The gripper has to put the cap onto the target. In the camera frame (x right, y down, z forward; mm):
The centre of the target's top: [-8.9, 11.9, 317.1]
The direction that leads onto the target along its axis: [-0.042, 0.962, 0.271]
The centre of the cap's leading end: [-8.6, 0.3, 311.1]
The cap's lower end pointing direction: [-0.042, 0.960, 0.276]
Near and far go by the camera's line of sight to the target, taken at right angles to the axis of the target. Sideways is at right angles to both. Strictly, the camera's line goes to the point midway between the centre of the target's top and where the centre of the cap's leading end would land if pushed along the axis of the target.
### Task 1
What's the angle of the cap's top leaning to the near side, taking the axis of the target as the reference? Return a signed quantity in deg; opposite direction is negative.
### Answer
0

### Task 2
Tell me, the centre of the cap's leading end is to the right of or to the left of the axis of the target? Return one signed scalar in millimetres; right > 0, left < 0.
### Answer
-0.2

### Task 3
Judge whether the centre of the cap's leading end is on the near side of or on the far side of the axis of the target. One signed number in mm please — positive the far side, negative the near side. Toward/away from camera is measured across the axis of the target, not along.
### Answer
-2.7
